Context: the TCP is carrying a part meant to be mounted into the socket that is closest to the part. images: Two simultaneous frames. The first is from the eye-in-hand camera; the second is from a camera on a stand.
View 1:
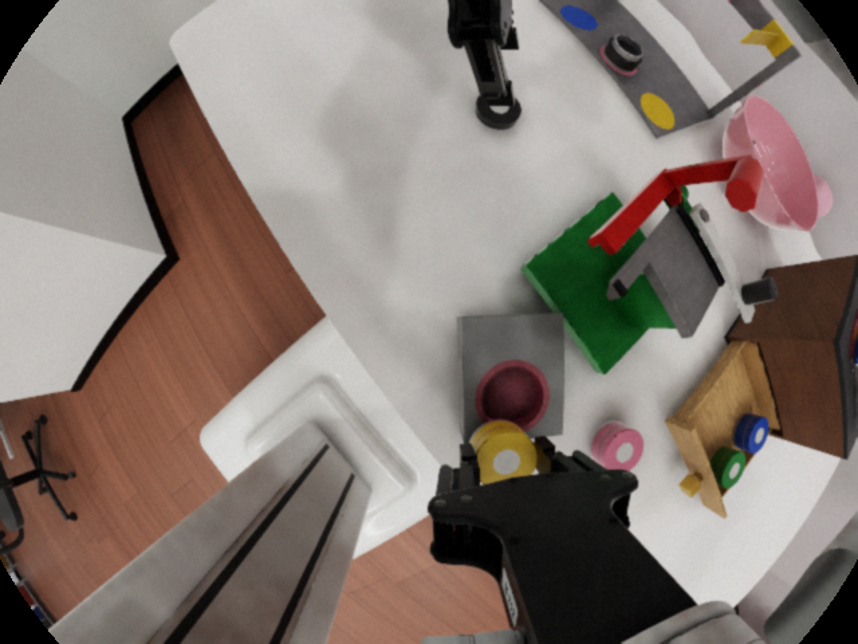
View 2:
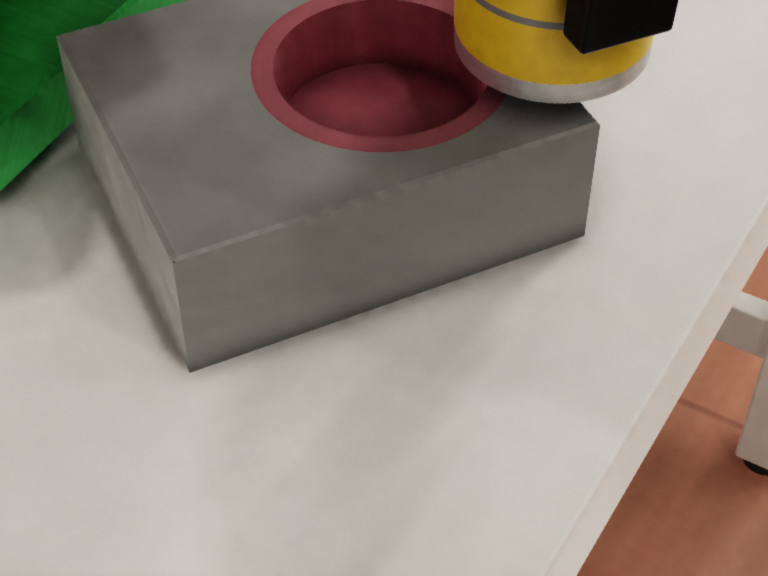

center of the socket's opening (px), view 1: [513, 398]
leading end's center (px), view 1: [497, 446]
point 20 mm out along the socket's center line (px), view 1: [522, 405]
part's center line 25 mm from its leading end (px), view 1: [505, 461]
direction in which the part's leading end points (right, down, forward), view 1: [-0.01, 0.01, 1.00]
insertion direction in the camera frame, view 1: [-0.02, 0.00, 1.00]
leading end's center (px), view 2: [552, 40]
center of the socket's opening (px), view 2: [381, 64]
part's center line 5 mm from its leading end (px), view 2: [554, 19]
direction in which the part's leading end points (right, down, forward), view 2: [0.01, 0.68, 0.74]
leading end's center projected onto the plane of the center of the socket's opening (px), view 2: [550, 56]
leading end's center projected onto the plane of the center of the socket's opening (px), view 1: [496, 444]
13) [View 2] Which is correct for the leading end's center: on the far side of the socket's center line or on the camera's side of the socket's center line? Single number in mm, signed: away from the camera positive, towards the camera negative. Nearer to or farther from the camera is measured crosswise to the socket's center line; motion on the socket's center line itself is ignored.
5
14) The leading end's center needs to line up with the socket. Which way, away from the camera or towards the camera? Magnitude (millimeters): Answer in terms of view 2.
towards, 5 mm
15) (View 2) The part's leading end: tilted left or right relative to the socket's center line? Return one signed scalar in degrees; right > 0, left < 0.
0
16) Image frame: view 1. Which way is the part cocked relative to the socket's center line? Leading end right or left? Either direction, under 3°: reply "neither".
neither
